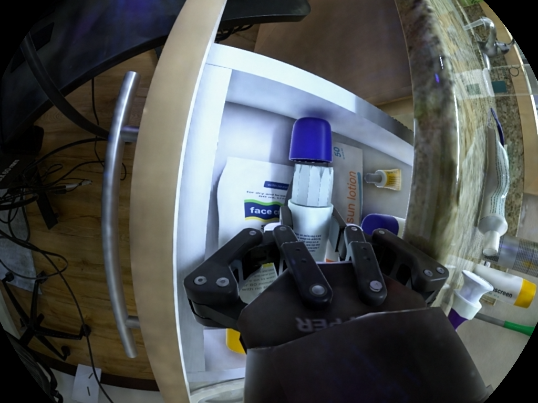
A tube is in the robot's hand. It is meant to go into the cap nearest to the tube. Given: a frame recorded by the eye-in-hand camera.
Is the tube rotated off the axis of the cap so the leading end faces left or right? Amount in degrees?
0.8 deg right
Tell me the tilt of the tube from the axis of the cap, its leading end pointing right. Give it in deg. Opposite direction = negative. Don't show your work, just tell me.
0.8
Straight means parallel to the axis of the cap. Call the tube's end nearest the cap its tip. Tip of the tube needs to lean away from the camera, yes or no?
Yes
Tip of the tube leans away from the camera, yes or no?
No
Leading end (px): (313, 165)
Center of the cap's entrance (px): (310, 160)
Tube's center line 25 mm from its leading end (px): (311, 196)
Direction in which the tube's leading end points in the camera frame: [0.06, -0.97, -0.21]
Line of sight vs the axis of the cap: 85.9 deg
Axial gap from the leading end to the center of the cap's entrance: 4.2 mm
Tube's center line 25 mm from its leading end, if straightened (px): (311, 196)
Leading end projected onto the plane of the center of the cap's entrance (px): (314, 160)
